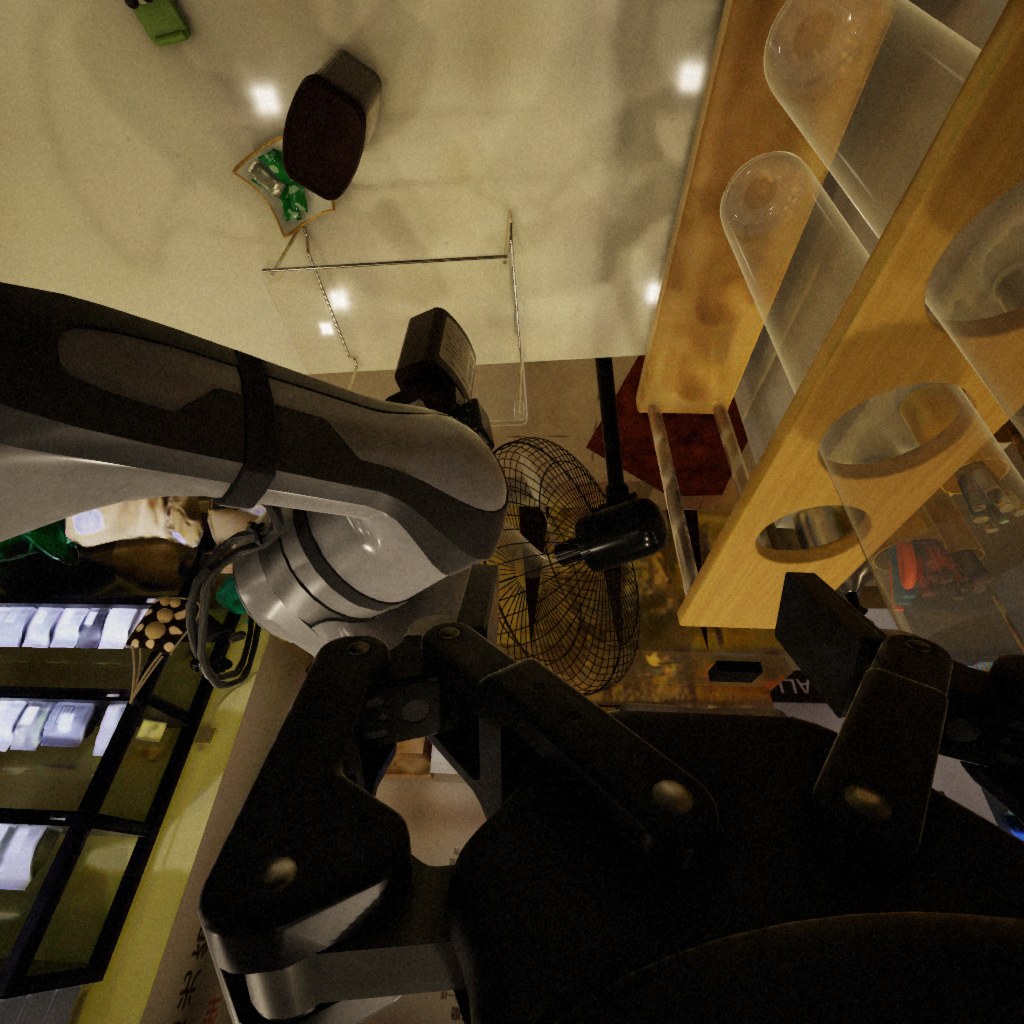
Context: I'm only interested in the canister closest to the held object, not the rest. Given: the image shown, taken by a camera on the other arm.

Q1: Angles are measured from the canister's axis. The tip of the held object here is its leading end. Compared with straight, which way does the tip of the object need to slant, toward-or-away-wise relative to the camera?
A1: Toward the camera

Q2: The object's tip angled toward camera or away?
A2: away

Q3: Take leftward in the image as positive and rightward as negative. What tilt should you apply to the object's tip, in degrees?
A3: -10°
